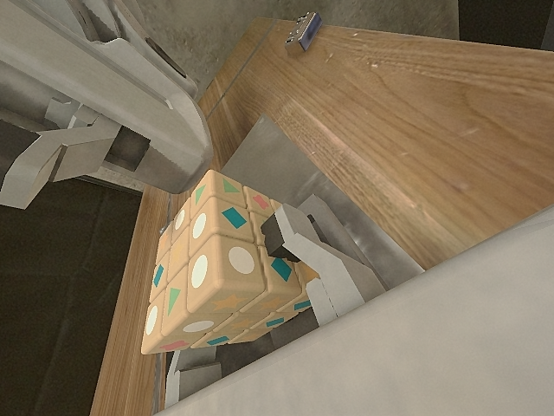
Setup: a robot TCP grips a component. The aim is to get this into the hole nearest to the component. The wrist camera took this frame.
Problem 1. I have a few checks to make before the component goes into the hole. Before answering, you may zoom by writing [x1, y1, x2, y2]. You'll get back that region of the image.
[100, 86, 430, 416]
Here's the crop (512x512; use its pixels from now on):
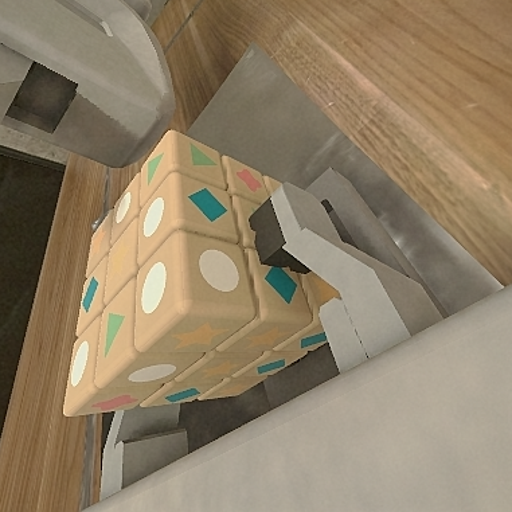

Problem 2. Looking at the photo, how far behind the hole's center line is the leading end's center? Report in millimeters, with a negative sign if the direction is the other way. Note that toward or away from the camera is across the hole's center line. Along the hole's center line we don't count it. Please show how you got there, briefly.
Leading end at [269, 286], hole at [307, 277]
Gap along the axis ≈ 34.7 mm
Pushed straight in, it lands at [319, 296]
Its miss has a component of 15.5 px toward the viewer
Scale that way ≈ 1.76 px/mm
Offset = 15.5 / 1.76 = 8.8 mm
=> -8.8

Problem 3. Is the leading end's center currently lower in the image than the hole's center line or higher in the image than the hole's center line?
Lower

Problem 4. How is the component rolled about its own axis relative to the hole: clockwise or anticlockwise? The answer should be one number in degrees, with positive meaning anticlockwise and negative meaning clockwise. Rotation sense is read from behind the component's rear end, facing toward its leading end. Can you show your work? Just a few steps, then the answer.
Across its leading end, its midline runs from [253, 229] to [292, 364]
Matched to the hole, that would run from [251, 231] to [295, 362]
So it's rolled about 3° clockwise
=> -3

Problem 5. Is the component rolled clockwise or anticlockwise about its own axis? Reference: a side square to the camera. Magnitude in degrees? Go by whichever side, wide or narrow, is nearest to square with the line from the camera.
36° anticlockwise

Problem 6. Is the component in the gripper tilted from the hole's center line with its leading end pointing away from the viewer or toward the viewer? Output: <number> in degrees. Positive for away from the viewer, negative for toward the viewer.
-4

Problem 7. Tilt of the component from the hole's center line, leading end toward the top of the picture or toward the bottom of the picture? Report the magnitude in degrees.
1° up

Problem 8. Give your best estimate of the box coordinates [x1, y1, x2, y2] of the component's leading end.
[217, 189, 358, 396]

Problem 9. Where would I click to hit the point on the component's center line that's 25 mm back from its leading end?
[215, 276]

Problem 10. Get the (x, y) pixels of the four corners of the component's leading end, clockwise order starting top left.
[217, 262], [296, 189], [358, 325], [239, 396]

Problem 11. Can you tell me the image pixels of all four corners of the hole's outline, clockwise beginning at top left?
[251, 262], [326, 197], [391, 301], [286, 370]

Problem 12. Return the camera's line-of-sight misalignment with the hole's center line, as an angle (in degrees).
36

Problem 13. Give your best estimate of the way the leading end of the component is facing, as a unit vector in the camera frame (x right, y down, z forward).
[0.71, 0.33, 0.63]

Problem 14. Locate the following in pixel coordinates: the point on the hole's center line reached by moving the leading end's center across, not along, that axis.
[258, 264]

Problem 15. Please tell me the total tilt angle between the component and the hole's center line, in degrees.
4
